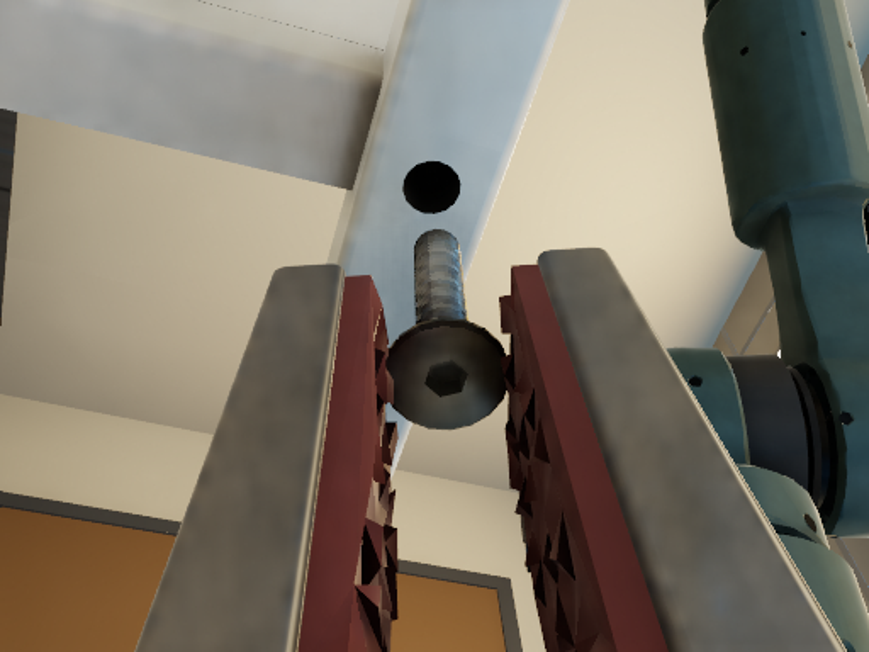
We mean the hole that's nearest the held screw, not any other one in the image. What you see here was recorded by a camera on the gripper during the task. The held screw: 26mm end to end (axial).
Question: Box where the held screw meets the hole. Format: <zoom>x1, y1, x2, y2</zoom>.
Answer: <zoom>230, 140, 620, 530</zoom>
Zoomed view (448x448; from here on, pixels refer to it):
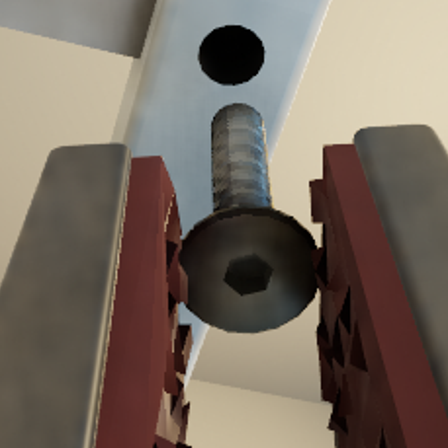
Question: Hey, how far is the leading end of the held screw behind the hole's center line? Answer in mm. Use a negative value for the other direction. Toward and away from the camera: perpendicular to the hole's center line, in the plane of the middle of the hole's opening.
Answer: 2.7
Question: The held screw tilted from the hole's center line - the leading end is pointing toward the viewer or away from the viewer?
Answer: Away
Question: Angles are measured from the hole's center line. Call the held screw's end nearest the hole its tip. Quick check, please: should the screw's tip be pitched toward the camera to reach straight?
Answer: Yes
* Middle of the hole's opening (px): x=231, y=55
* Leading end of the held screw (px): x=237, y=124
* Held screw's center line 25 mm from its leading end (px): x=247, y=269
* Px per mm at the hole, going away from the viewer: 9.5
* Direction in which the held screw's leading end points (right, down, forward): [-0.03, -0.48, 0.88]
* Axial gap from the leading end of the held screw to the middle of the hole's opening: 8.7 mm
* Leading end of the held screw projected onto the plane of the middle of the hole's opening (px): x=232, y=80
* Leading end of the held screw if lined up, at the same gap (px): x=235, y=98
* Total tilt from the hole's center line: 6°
